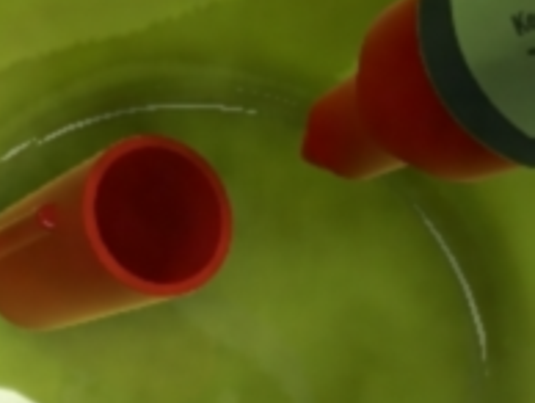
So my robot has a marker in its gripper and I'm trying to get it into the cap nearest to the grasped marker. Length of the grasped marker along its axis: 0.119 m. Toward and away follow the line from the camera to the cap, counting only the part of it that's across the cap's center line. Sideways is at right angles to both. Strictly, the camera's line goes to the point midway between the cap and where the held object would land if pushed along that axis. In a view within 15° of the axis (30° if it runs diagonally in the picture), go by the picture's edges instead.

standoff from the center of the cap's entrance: 0.030 m
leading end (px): (306, 155)
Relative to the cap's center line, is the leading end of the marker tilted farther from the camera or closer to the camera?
farther
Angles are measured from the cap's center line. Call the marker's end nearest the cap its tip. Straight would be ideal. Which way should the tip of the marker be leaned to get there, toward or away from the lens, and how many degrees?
Toward the lens, 3°
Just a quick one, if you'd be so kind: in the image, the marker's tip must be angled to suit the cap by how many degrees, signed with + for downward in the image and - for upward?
-2°
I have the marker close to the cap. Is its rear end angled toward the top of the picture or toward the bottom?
Top
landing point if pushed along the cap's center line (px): (137, 226)
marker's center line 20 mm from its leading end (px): (464, 78)
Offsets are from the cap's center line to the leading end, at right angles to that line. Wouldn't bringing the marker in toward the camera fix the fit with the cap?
No
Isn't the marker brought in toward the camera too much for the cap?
Yes
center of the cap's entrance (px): (159, 214)
